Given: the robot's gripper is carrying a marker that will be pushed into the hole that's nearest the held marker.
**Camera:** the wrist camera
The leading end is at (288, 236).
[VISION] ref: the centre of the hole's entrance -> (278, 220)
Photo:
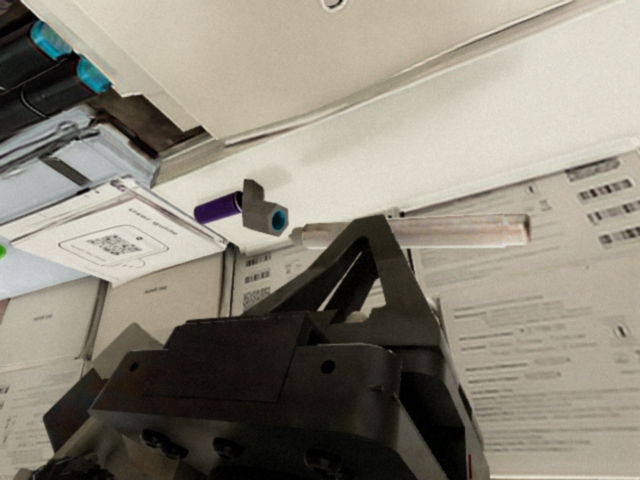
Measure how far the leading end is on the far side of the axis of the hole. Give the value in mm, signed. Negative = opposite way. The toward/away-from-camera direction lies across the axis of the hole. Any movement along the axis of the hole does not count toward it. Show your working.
Leading end at (288, 236), hole at (278, 220)
Gap along the axis ≈ 10.9 mm
Pushed straight in, it lands at (272, 232)
Its miss has a component of 2.9 px closer to the camera
Scale that way ≈ 1.24 px/mm
Offset = 2.9 / 1.24 = 2.3 mm
So: -2.3

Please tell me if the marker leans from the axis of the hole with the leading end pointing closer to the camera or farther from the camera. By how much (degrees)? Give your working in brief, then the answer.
If it were straight, the marker would be seen about 52° from end-on
It's seen about 50° from end-on
Its back end leans 52 - 50 = 2° closer to the camera, so its leading end points farther from the camera
So: Farther, 2°

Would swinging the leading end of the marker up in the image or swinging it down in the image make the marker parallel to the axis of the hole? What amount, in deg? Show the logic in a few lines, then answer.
Leading end at (288, 236)
50 mm back along its center line: (378, 233)
If it were straight, that would be at (376, 259)
The difference has a component of 25.0 px up in the image
At about 2.32 px/mm, that's 25.0 / 2.32 = 10.8 mm
Its back end leans asin(10.8 / 50) = 12° that way, so its leading end points down in the image
So: Up, 12°
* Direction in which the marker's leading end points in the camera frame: [-0.82, 0.02, 0.57]
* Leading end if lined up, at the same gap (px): (294, 224)
